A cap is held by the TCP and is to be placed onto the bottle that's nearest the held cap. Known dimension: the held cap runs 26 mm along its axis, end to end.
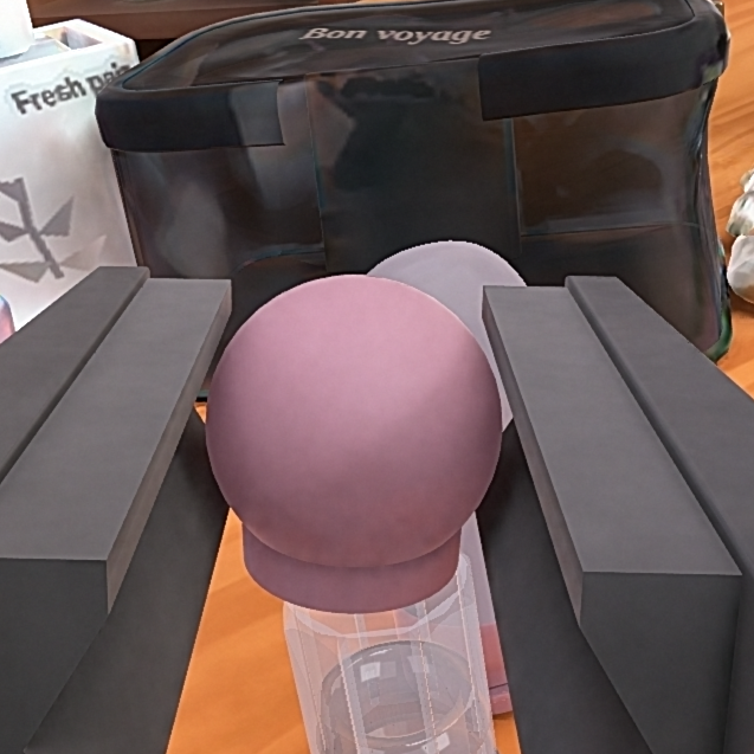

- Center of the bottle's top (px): (376, 580)
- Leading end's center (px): (351, 554)
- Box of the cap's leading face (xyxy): [242, 502, 458, 616]
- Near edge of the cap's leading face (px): (362, 616)
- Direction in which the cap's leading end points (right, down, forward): [-0.02, 0.94, 0.34]
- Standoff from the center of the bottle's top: 0.0048 m
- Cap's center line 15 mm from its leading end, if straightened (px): (323, 407)
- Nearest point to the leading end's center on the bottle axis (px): (368, 536)
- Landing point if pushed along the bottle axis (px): (359, 599)
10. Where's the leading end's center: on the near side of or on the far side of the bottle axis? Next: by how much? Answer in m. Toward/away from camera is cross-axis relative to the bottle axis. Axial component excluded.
0.0024 m to the near side
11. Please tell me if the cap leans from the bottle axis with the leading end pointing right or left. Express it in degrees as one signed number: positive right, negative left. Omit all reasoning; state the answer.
-10.2
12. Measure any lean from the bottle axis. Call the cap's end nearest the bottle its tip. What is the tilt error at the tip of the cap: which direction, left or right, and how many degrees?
Left, 10.2°
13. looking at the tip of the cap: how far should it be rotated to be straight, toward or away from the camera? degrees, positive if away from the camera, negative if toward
+2.4°
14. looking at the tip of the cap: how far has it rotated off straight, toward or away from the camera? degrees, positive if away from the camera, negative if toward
-2.4°
